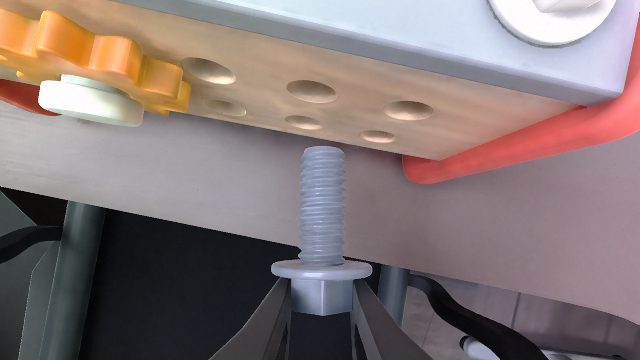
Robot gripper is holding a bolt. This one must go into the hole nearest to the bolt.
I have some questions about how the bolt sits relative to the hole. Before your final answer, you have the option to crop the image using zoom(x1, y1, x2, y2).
zoom(180, 40, 500, 360)
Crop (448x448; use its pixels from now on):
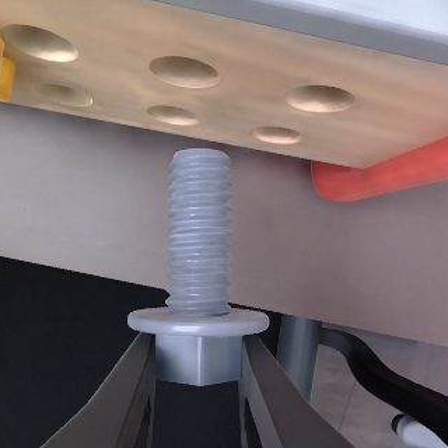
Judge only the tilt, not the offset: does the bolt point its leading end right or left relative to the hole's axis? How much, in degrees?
8° left
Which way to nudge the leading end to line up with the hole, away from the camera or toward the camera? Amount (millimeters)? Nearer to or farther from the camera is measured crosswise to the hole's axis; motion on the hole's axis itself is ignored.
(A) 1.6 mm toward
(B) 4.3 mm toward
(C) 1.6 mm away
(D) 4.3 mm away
B
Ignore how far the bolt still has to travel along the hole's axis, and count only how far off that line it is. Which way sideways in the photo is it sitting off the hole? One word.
right
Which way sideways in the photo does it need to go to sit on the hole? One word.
left
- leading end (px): (202, 154)
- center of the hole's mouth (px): (184, 72)
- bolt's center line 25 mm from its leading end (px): (200, 255)
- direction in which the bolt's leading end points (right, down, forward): [0.01, -0.99, 0.16]
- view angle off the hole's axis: 66°
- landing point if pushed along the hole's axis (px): (213, 85)
